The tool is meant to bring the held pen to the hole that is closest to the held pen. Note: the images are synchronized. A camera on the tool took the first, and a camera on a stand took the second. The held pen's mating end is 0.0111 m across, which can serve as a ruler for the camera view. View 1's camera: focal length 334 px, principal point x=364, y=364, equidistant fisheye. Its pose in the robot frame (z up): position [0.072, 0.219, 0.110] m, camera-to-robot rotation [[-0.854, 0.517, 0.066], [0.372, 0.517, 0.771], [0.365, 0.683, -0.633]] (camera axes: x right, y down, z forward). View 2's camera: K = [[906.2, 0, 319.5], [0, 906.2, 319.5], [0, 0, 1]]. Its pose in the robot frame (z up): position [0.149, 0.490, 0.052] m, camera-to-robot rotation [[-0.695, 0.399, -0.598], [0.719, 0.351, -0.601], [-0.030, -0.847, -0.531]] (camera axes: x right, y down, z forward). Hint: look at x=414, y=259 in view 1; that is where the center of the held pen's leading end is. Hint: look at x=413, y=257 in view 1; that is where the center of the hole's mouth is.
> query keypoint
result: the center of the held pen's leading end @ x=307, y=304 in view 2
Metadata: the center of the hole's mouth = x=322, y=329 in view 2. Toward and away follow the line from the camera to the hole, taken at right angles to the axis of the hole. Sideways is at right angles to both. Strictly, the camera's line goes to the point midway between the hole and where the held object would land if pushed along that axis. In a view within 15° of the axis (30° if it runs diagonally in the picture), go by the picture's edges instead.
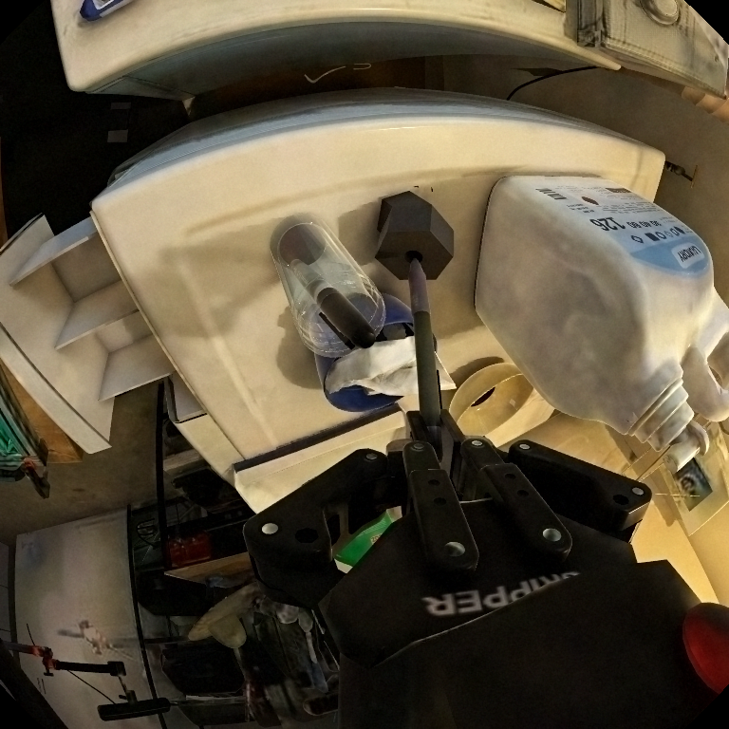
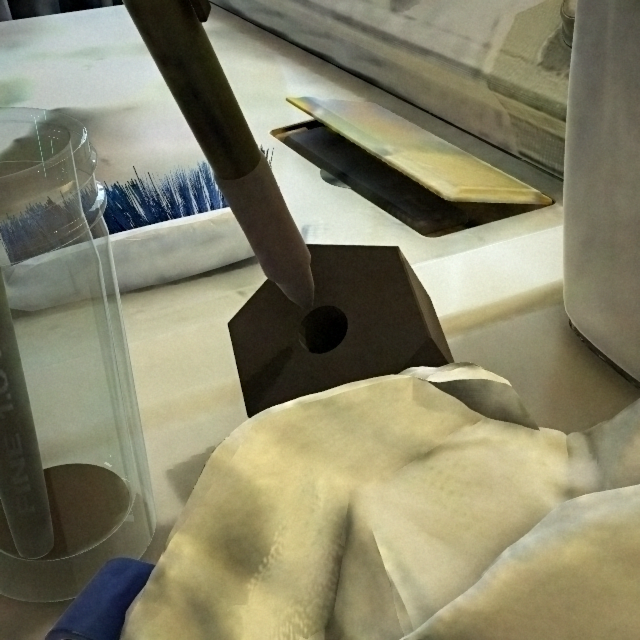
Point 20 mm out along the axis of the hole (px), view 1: x=410, y=278
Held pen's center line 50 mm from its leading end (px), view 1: x=421, y=319
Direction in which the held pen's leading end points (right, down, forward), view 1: [0.01, -0.87, 0.49]
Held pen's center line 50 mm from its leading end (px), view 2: x=233, y=154
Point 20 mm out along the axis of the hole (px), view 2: x=288, y=290
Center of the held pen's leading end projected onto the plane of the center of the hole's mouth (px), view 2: x=317, y=316
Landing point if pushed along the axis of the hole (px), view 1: x=415, y=253
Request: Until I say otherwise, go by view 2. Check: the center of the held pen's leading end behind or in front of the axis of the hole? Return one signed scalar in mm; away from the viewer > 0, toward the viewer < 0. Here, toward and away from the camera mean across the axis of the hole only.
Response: 4.0
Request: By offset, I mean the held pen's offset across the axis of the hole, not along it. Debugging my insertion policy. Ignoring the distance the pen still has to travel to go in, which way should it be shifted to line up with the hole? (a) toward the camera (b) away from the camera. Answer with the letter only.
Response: a
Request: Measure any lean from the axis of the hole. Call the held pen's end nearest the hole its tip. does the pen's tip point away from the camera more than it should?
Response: no
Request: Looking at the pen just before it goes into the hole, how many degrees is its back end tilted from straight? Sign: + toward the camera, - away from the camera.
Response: -2.5°
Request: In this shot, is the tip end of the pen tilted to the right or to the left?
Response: It's tilted to the left.
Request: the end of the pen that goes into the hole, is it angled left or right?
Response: left
